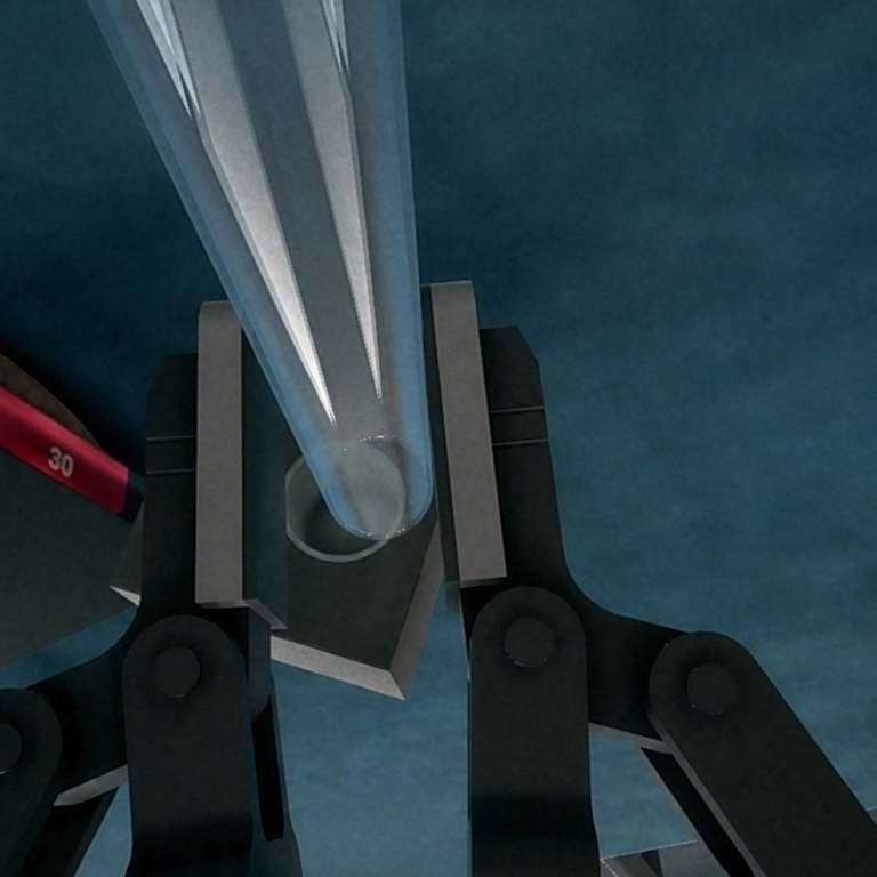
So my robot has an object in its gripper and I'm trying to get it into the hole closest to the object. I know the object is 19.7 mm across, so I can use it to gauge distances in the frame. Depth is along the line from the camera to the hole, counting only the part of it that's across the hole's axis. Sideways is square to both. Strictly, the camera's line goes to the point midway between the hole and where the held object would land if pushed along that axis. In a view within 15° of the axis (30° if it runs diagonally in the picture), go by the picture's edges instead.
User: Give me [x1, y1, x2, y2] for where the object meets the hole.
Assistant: [190, 220, 570, 600]
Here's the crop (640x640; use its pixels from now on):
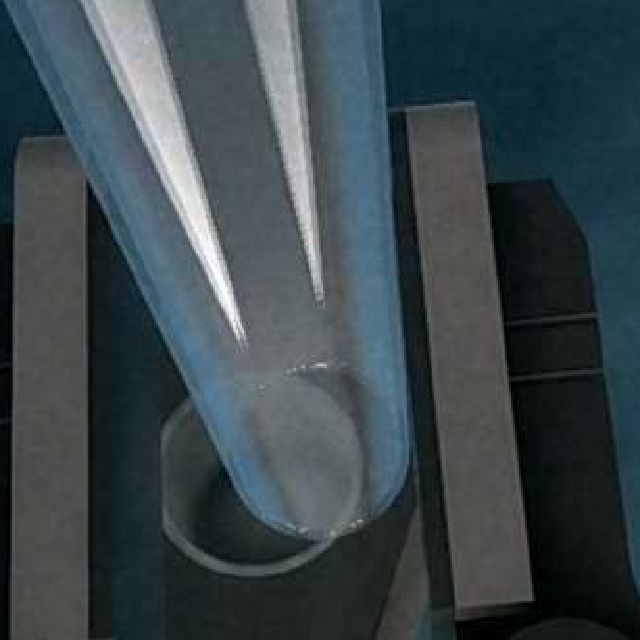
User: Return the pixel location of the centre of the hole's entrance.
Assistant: (256, 471)
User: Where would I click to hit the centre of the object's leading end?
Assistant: (319, 450)
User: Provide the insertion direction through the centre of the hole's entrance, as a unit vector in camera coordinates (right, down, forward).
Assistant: [0.04, 0.36, 0.93]
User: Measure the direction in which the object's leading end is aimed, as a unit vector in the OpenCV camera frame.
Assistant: [0.01, 0.30, 0.95]
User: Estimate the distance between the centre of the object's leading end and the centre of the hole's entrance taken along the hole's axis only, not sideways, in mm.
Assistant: 1.7 mm
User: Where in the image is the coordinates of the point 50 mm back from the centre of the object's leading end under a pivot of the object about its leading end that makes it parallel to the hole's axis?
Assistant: (262, 256)
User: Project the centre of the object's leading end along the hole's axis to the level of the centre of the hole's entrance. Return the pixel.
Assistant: (320, 455)
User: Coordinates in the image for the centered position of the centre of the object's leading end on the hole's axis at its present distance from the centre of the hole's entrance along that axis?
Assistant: (254, 466)
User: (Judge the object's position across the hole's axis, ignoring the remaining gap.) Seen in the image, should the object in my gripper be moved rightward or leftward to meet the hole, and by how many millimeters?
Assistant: Leftward, 7.2 mm
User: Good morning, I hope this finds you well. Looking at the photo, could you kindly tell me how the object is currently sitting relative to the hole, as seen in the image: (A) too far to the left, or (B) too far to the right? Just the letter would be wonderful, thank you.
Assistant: B
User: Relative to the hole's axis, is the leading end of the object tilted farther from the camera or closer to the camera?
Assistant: farther
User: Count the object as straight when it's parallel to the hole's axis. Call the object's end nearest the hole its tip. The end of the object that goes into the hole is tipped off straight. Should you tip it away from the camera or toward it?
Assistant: toward
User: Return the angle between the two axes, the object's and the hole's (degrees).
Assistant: 4°
